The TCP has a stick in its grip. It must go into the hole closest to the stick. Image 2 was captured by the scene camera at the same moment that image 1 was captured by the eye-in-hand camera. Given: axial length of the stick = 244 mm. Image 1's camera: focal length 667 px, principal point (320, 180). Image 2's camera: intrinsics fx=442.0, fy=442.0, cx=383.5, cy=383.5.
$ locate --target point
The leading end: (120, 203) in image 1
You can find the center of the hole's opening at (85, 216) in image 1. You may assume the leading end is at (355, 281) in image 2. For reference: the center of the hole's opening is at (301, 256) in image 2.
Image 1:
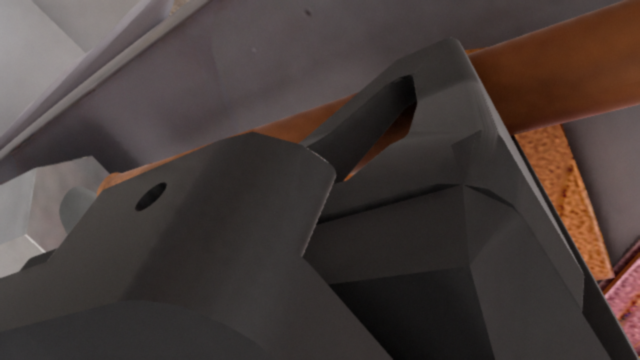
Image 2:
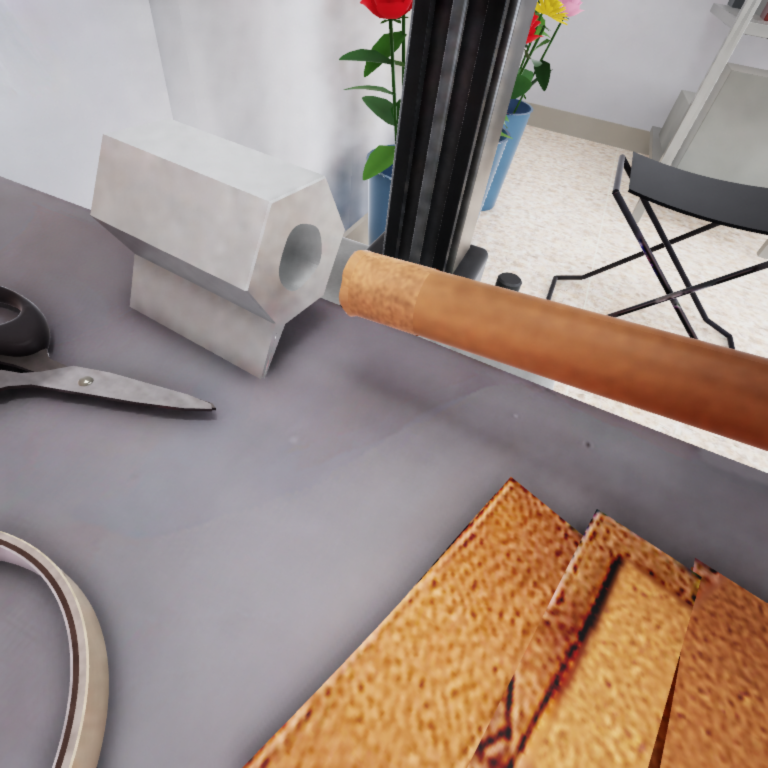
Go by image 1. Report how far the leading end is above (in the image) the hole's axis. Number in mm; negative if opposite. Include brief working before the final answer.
Leading end at (120, 203), hole at (85, 216)
Gap along the axis ≈ 19.1 mm
Pushed straight in, it lands at (86, 216)
Its miss has a component of 0.9 px toward the bottom of the picture
Scale that way ≈ 2.92 px/mm
Offset = 0.9 / 2.92 = 0.3 mm
So: -0.3
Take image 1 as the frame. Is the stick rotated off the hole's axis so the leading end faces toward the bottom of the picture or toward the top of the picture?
up
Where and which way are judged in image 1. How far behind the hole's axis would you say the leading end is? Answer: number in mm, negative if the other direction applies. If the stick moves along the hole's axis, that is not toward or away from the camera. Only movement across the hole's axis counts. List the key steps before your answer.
Image 1: leading end at (120, 203), hole at (85, 216)
Image 2: leading end at (355, 281), hole at (301, 256)
Let g be the gap along the axis, d the offset away from image 1's camera, and s the offset downward in image 1
s ≈ 0.3 mm
In image 1 it looks 11.5 mm out along the axis: 0.59 g + 0.81 d = 11.5
In image 2 it looks 16.0 mm out along the axis: 0.84 g + 0.1 d - 0.53 s = 16.0
Solving: g = 19.2 mm, d = 0.2 mm
So: 0.2
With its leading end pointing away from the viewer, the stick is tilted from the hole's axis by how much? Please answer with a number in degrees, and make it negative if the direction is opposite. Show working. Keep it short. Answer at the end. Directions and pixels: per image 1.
If it were straight, the stick would be seen about 39° from end-on
It's seen about 32° from end-on
Its rear end leans 39 - 32 = 7° toward the viewer, so its leading end points away from the viewer
So: 7
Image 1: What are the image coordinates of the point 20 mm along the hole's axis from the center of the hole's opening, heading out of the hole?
(121, 202)
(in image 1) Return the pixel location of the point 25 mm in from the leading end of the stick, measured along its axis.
(164, 190)
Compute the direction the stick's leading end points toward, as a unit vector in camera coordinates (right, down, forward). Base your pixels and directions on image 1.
[-0.73, 0.18, 0.66]
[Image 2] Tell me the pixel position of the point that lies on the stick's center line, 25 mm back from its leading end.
(435, 305)
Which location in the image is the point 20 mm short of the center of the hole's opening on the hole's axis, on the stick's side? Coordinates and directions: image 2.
(358, 281)
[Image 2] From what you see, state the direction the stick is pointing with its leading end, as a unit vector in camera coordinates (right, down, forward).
[-0.87, -0.34, 0.37]
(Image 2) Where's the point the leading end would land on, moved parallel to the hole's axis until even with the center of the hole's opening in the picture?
(300, 257)
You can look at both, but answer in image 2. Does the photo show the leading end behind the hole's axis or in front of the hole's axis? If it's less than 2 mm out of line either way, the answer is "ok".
ok
